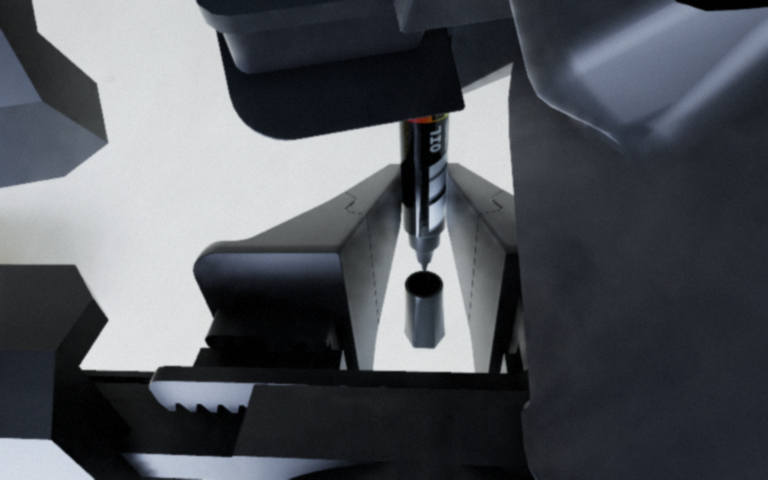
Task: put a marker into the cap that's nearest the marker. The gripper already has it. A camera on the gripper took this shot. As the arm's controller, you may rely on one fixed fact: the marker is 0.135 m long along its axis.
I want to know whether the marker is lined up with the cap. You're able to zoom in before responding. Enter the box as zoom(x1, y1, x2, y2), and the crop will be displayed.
zoom(370, 190, 500, 320)
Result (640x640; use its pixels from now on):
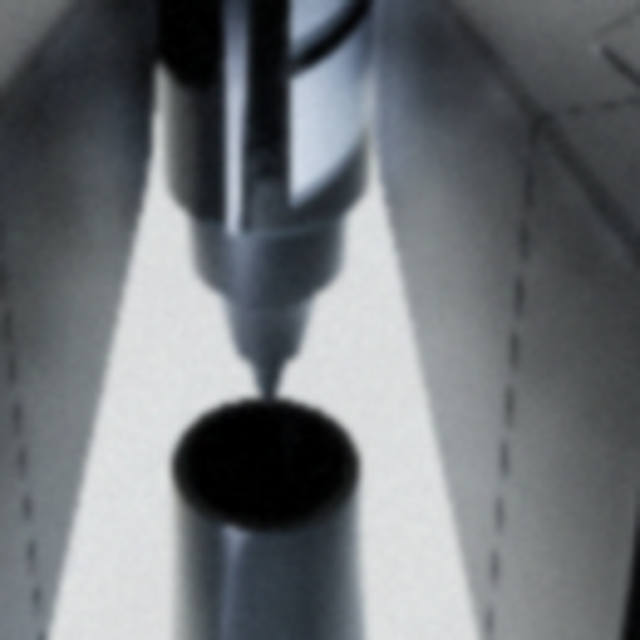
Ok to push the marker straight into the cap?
Yes. It's lined up and straight, so guide it straight in.
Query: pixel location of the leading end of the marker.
(268, 398)
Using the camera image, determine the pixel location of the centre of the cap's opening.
(265, 462)
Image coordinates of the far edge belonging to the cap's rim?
(264, 405)
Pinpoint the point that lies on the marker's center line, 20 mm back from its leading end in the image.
(267, 199)
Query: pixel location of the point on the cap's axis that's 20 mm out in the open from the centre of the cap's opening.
(262, 268)
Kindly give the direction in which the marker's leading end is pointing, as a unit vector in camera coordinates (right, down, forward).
[0.06, 0.74, 0.67]
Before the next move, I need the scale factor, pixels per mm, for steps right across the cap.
13.0
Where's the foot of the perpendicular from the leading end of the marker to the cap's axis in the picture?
(264, 413)
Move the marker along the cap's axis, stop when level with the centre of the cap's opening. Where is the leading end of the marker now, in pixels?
(268, 447)
